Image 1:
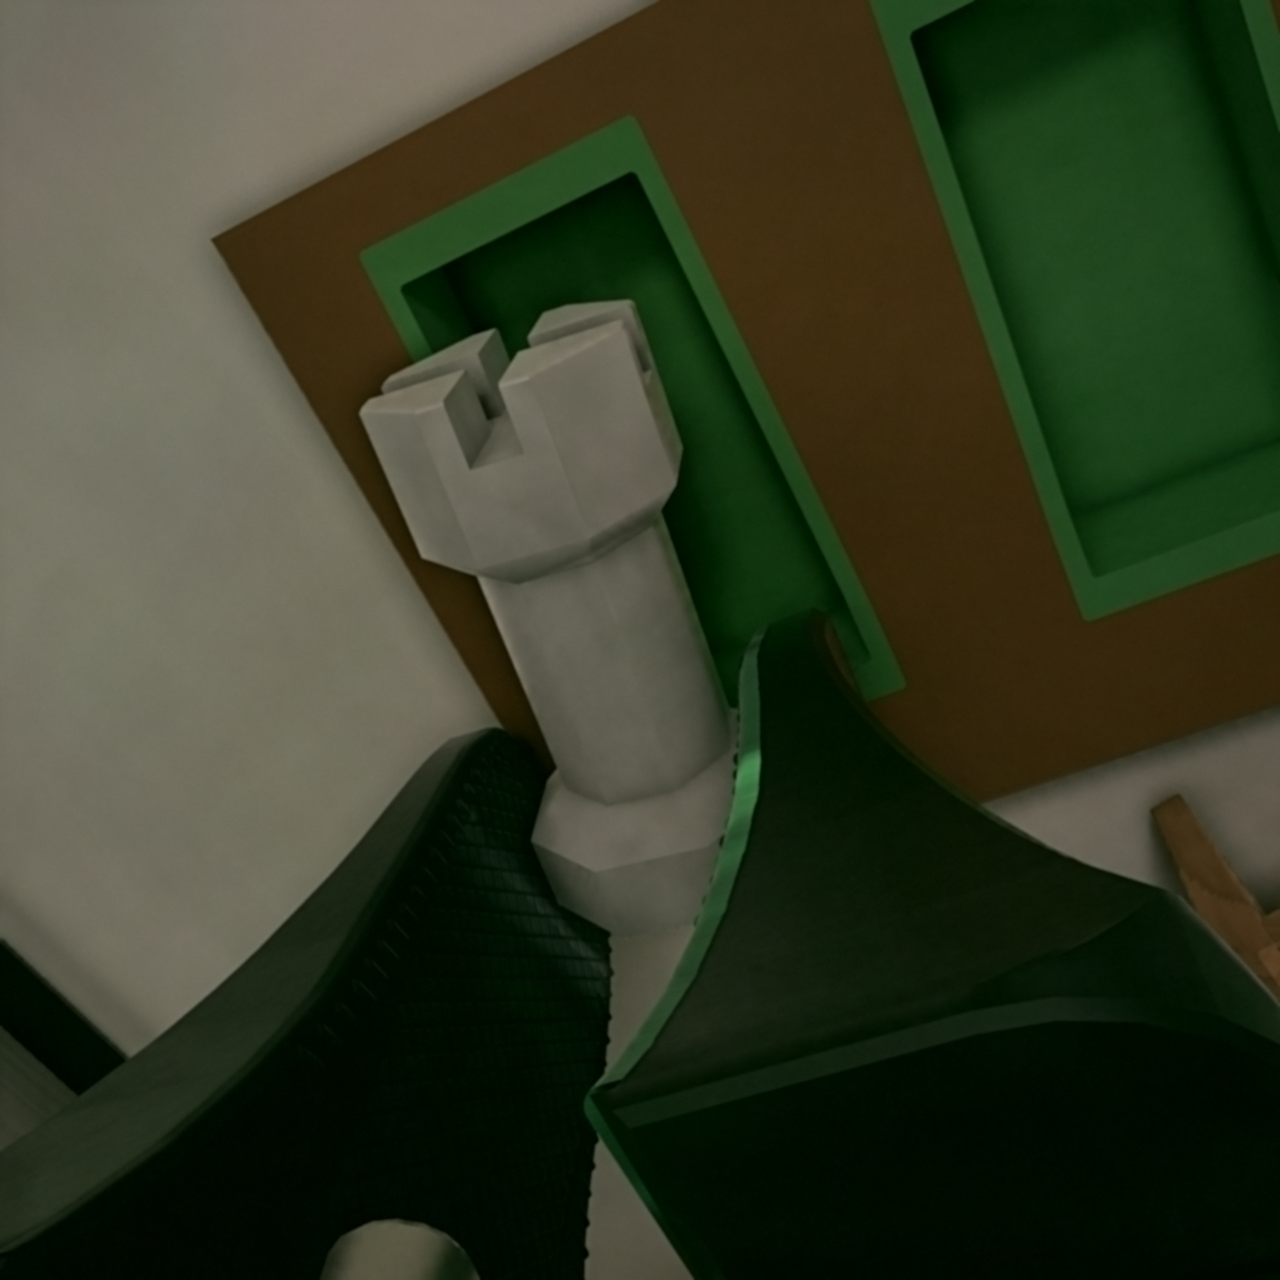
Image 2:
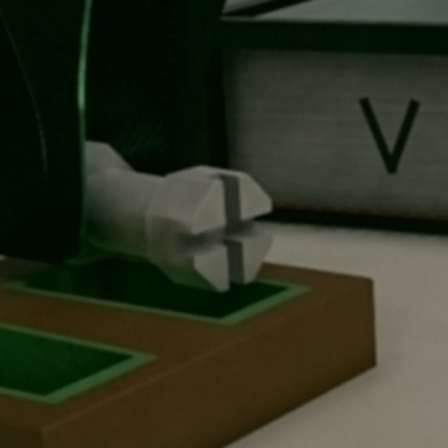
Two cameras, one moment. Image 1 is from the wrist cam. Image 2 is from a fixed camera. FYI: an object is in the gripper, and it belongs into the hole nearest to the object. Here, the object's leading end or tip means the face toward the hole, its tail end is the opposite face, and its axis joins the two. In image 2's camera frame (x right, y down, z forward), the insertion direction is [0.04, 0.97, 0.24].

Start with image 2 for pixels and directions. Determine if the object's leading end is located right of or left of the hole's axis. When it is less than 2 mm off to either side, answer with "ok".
ok

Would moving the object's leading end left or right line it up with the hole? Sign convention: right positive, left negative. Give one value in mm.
0.6

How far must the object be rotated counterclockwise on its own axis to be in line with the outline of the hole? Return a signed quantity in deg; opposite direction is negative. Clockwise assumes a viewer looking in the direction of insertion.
7.2

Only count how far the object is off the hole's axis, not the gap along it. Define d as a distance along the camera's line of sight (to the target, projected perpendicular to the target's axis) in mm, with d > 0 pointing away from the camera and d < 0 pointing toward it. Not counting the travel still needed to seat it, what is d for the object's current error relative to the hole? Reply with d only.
7.5

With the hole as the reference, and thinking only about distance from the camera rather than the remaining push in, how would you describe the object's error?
Further from the camera than the target

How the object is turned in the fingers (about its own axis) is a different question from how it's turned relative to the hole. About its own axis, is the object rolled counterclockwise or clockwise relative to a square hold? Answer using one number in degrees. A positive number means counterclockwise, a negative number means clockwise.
-6.5

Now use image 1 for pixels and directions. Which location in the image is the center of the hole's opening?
(642, 485)

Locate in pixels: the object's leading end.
(614, 565)

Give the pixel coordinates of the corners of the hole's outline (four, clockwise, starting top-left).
(387, 292), (646, 163), (873, 660), (638, 747)

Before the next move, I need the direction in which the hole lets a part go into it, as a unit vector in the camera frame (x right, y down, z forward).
[0.09, -0.45, 0.89]

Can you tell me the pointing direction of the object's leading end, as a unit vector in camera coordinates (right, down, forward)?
[0.09, -0.45, 0.89]

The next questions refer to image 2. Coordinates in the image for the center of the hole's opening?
(156, 286)

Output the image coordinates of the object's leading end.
(152, 273)

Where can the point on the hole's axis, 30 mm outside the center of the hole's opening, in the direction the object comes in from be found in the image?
(145, 125)

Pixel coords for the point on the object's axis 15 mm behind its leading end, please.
(146, 195)

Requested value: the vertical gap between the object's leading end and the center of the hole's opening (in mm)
0.4

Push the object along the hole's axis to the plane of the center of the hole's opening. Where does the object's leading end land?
(152, 275)

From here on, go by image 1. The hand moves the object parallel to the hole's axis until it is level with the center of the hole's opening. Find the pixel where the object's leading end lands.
(615, 563)

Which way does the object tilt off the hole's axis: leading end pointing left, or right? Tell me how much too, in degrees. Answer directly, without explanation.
0.1° right
